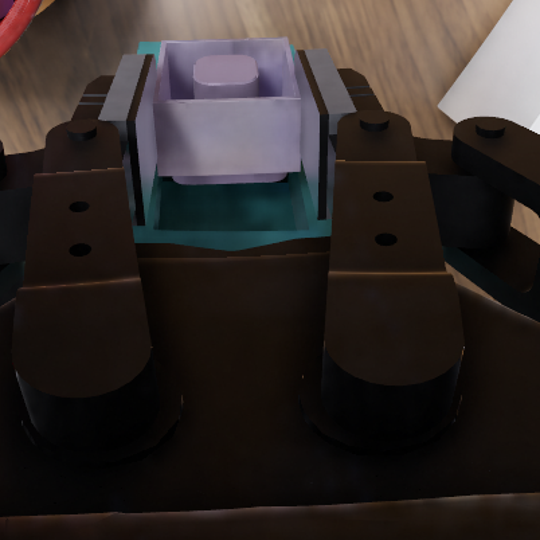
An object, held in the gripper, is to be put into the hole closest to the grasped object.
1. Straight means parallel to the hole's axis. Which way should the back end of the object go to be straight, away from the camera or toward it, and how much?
Toward the camera, 2.3 degrees.

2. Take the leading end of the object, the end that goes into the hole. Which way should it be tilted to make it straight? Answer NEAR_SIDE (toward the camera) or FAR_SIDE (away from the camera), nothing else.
FAR_SIDE

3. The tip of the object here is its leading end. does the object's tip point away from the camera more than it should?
no

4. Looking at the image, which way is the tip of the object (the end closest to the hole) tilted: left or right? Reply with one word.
right

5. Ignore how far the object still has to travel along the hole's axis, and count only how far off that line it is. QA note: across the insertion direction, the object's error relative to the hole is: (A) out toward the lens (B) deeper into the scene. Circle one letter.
B

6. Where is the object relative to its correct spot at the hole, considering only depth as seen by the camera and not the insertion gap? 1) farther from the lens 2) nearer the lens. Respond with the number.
1

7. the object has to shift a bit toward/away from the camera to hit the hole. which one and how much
toward, 2.6 mm
